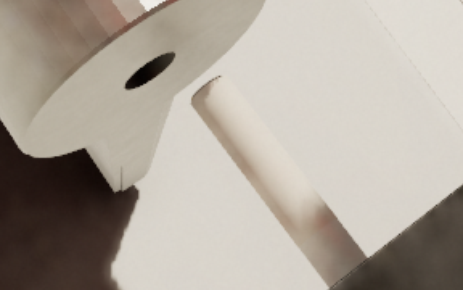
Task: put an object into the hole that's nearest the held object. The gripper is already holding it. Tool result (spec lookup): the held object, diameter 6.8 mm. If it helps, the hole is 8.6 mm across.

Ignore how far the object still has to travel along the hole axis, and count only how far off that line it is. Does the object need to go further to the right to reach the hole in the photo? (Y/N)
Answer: N
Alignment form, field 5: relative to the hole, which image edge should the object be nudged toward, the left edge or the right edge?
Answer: Left edge
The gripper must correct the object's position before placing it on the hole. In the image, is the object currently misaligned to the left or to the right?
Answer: To the right
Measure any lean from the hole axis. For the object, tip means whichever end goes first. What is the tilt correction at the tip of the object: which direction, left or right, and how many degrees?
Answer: Right, 2°
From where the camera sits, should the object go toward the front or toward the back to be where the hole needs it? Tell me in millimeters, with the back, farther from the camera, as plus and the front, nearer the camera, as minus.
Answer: -5.5 mm
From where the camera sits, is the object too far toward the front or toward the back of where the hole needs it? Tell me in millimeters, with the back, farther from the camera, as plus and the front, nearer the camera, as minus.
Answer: +5.5 mm
